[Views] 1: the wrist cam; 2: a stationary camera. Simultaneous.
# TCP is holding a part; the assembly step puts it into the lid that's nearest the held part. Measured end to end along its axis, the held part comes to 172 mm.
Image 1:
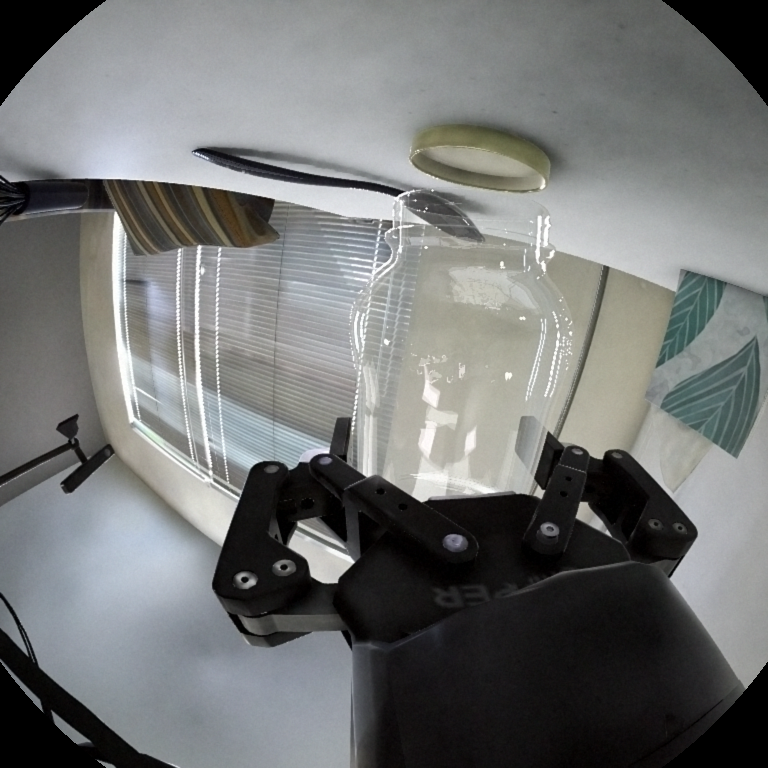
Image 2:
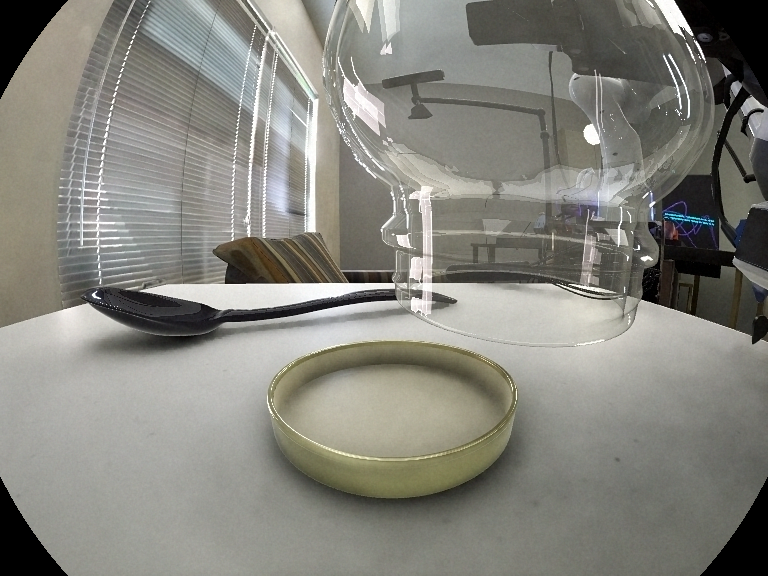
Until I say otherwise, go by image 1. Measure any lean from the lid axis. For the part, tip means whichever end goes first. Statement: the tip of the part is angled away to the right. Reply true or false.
false
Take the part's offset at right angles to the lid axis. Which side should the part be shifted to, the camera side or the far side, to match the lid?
The far side, 30.4 mm.
